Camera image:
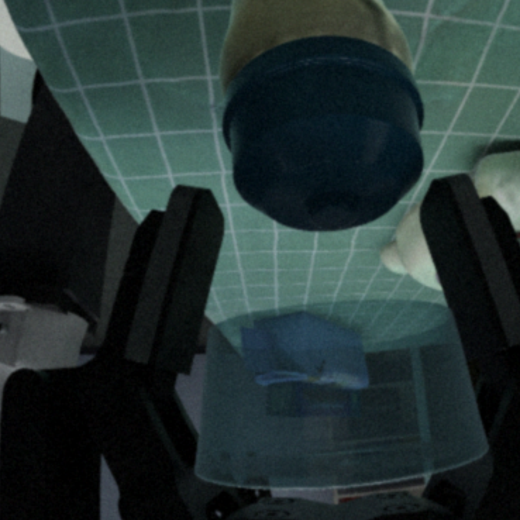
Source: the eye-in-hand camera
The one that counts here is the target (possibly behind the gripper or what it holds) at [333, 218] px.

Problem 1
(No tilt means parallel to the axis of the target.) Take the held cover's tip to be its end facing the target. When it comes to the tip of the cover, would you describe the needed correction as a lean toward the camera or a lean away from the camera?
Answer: Away
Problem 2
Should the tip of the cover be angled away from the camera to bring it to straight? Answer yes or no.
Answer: yes
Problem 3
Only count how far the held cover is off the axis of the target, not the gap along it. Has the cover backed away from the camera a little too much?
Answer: Yes
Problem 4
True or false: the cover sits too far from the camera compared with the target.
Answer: True
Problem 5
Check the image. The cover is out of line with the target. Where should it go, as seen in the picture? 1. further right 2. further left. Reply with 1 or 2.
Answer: 1
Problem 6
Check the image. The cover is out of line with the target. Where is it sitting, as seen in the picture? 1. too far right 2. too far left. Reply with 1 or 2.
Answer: 2
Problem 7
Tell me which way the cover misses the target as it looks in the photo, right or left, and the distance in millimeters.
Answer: Left, 2.5 millimeters
